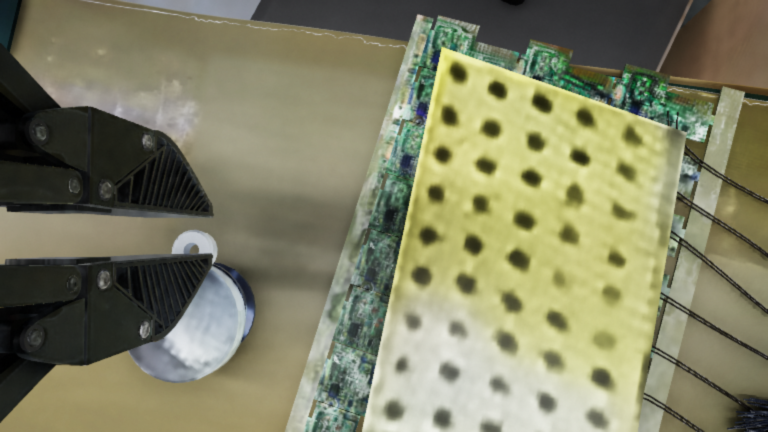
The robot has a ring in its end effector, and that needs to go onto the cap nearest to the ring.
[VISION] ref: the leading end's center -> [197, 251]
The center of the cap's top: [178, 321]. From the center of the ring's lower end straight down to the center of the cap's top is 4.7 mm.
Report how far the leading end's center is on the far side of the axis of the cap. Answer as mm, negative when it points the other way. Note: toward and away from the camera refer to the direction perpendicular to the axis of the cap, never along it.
-10
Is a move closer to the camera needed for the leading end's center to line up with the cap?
no
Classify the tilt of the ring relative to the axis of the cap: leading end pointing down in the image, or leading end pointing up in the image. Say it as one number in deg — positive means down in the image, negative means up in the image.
3
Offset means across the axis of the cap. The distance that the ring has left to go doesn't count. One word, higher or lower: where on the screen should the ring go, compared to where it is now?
lower
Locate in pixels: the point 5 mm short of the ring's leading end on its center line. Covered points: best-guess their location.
[191, 250]
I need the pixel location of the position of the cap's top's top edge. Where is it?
[177, 260]
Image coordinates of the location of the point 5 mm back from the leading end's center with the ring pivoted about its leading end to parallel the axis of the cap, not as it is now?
[191, 251]
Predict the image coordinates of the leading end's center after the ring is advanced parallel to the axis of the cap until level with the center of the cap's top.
[202, 252]
